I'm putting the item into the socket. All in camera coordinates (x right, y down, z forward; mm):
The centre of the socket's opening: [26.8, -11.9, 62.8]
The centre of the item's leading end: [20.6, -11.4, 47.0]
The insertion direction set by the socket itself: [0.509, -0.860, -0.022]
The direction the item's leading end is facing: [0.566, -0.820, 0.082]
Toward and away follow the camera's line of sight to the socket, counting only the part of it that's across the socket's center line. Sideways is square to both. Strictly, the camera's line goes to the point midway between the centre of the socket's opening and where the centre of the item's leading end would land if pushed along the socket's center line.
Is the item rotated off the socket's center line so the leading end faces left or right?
Right
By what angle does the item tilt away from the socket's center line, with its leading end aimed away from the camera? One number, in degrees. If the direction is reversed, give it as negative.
7
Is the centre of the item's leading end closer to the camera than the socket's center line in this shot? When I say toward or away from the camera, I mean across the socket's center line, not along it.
Yes
